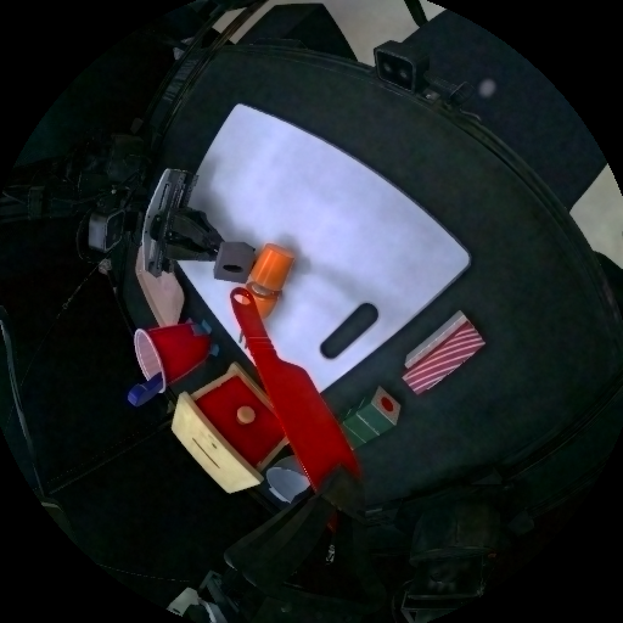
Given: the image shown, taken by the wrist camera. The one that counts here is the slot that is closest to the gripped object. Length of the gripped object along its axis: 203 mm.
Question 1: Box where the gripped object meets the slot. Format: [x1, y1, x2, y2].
[160, 220, 300, 360]
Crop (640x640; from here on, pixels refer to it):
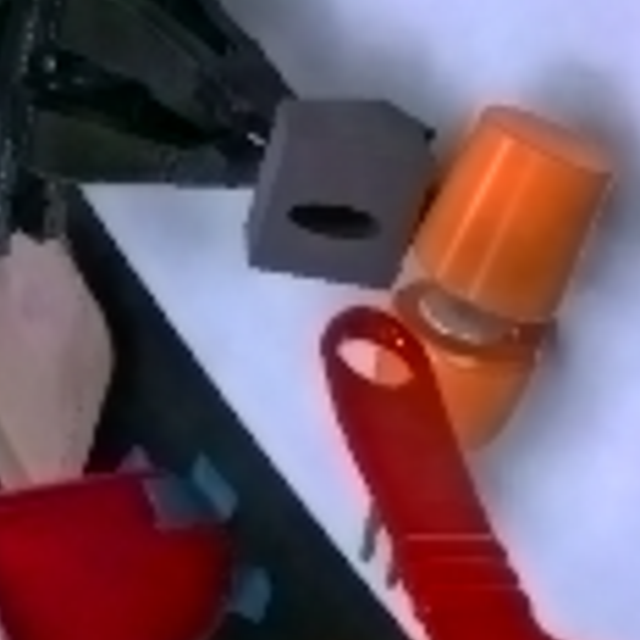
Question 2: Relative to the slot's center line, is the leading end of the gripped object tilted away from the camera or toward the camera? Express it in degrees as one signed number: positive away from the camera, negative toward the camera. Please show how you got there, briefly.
Leading end at (356, 315)
50 mm back along its center line: (434, 492)
If it were straight, that would be at (401, 478)
The difference has a component of 25.3 px away from the camera
At about 4.31 px/mm, that's 25.3 / 4.31 = 5.9 mm
Its back end leans asin(5.9 / 50) = 7° that way, so its leading end points toward the camera
Answer: -7
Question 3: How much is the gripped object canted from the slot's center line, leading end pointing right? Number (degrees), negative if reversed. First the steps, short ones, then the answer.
Leading end at (356, 315)
50 mm back along its center line: (434, 492)
If it were straight, that would be at (401, 478)
The difference has a component of 27.9 px right
At about 5.83 px/mm, that's 27.9 / 5.83 = 4.8 mm
Its back end leans asin(4.8 / 50) = 6° that way, so its leading end points left
Answer: -6
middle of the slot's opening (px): (335, 221)
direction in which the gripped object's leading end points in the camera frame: [-0.48, -0.67, 0.57]
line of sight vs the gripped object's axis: 41°
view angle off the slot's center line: 29°
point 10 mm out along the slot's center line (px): (340, 241)
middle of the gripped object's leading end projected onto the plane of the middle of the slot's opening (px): (330, 209)
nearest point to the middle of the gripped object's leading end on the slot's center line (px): (363, 329)
